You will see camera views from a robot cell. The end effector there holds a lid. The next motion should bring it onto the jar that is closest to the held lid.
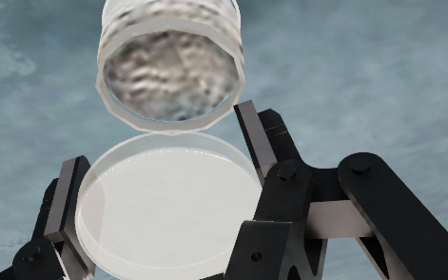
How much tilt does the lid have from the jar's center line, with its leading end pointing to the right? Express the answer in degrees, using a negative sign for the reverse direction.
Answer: -4
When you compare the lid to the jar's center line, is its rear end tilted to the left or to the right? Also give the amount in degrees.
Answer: 4 degrees right
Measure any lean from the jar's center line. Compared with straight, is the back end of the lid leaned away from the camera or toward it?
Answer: Toward the camera
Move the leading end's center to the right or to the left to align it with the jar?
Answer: Left
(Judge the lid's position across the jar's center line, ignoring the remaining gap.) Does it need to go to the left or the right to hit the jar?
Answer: left
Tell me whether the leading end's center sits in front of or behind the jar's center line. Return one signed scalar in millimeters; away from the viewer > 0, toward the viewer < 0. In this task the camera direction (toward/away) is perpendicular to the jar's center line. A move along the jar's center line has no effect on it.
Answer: 17.4
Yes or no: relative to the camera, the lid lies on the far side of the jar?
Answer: Yes
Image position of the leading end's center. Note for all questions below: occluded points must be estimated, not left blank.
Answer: (171, 205)
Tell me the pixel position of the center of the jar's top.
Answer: (170, 85)
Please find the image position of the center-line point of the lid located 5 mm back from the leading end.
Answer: (172, 216)
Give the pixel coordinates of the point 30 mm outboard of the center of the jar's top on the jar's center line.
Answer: (169, 152)
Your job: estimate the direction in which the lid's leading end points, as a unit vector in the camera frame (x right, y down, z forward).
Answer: [-0.08, -0.48, 0.88]
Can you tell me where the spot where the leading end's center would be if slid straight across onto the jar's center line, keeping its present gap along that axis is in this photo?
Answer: (168, 170)
